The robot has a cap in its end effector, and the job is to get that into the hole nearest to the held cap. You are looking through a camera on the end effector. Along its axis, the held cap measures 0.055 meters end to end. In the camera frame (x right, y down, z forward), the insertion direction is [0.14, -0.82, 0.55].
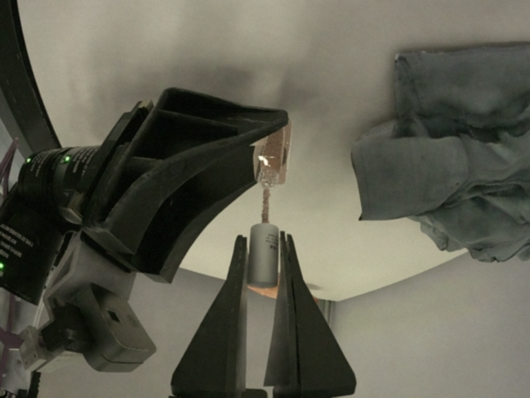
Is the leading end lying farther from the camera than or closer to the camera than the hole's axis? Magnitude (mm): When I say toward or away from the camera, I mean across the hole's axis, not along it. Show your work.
Leading end at (266, 189), hole at (267, 185)
Gap along the axis ≈ 1.3 mm
Pushed straight in, it lands at (267, 187)
Its miss has a component of 2.0 px farther from the camera
Scale that way ≈ 1.05 px/mm
Offset = 2.0 / 1.05 = 1.9 mm
Answer: Farther, 1.9 mm
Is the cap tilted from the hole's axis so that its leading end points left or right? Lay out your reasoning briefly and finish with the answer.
Leading end at (266, 189)
50 mm back along its center line: (262, 276)
If it were straight, that would be at (251, 275)
The difference has a component of 11.2 px right
At about 2.13 px/mm, that's 11.2 / 2.13 = 5.3 mm
Its back end leans asin(5.3 / 50) = 6° that way, so its leading end points left
Answer: Left
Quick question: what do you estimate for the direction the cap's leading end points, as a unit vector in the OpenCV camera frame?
[0.04, -0.84, 0.55]
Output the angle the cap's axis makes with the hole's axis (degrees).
6°
